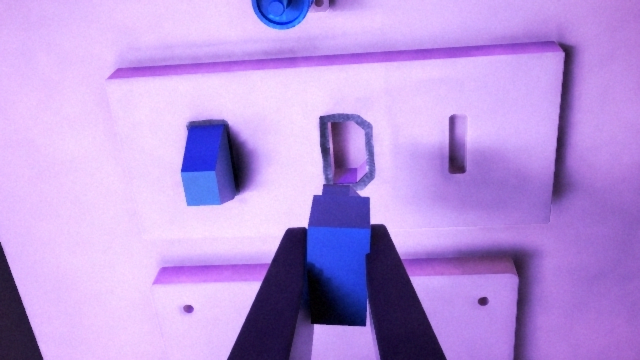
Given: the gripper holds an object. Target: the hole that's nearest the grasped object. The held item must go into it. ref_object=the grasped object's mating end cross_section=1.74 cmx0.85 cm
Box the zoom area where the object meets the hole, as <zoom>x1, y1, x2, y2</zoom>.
<zoom>180, 40, 500, 360</zoom>
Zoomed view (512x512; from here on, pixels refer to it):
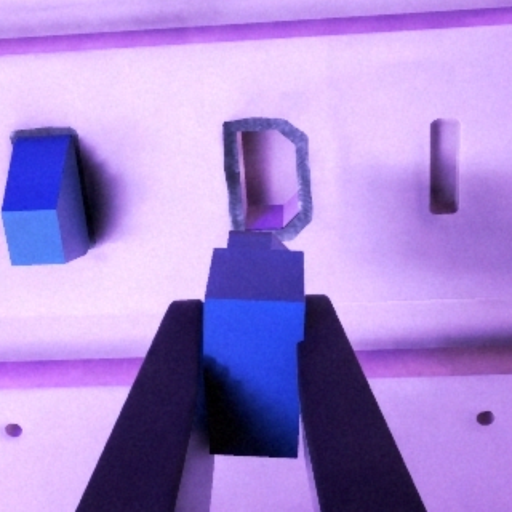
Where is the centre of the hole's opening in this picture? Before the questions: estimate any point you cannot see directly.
[268, 181]
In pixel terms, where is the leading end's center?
[258, 289]
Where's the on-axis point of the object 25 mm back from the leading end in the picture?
[252, 379]
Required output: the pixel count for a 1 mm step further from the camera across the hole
5.4
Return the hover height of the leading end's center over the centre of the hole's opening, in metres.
0.0343 m
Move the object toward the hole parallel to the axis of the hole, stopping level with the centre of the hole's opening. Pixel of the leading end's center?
[266, 182]
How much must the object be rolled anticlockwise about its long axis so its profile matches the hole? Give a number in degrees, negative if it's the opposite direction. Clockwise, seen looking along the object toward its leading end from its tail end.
5
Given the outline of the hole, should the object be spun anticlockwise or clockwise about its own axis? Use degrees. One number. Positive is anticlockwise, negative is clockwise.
5
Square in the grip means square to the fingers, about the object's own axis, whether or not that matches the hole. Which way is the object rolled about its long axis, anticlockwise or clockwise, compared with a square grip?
Clockwise
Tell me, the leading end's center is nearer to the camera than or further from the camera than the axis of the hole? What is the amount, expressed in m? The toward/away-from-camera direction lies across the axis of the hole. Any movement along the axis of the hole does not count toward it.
Further, 0.0003 m
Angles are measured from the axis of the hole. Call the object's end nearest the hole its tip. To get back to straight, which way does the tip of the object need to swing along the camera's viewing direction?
Toward the camera
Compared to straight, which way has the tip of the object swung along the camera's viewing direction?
Away from the camera
